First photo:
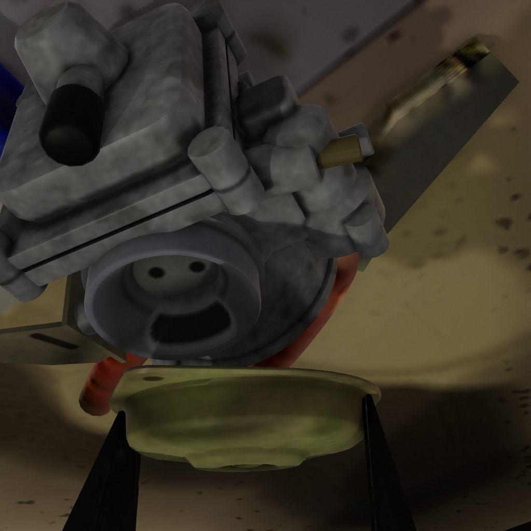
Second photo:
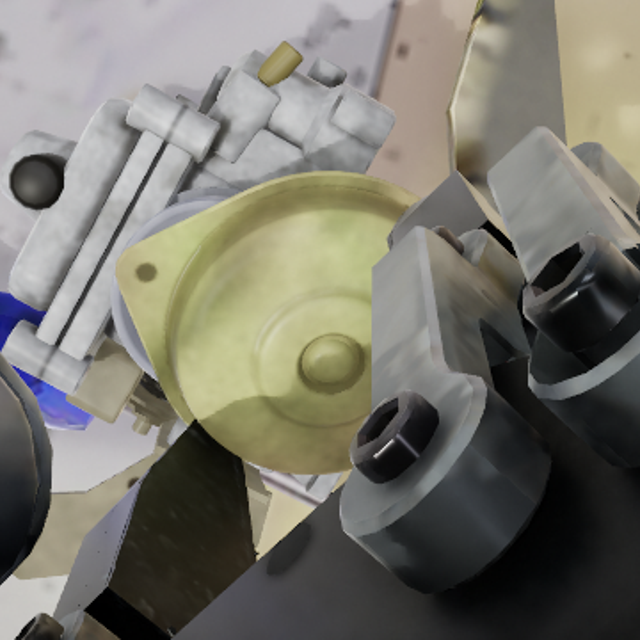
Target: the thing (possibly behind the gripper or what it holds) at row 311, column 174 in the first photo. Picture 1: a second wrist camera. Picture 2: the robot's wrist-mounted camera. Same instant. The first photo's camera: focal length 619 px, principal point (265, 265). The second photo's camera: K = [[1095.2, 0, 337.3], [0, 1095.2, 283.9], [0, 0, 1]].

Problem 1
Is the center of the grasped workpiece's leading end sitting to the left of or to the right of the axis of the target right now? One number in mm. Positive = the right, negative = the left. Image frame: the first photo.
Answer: +13.5
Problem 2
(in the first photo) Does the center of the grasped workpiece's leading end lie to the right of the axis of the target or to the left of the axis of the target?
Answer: right
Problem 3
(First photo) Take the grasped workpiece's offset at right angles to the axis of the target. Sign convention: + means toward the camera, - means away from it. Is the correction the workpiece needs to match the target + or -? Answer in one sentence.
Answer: The correction is +.
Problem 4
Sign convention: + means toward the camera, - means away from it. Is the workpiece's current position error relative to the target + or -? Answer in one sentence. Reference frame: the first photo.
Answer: The error is -.
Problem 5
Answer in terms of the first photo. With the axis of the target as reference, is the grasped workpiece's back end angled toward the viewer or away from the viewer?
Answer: away
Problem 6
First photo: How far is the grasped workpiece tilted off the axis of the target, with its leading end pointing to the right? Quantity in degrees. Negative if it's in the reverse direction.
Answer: +1.8
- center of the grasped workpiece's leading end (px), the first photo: (246, 401)
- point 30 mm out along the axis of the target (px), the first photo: (171, 455)
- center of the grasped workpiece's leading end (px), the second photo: (318, 328)
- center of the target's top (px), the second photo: (211, 299)
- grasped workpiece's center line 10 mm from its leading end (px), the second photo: (329, 358)
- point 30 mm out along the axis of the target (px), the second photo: (194, 330)
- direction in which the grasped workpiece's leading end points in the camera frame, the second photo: [-0.18, -0.41, 0.89]
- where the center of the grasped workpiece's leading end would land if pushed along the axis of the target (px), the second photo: (317, 314)
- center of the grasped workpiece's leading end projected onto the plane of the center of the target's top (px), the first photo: (241, 344)
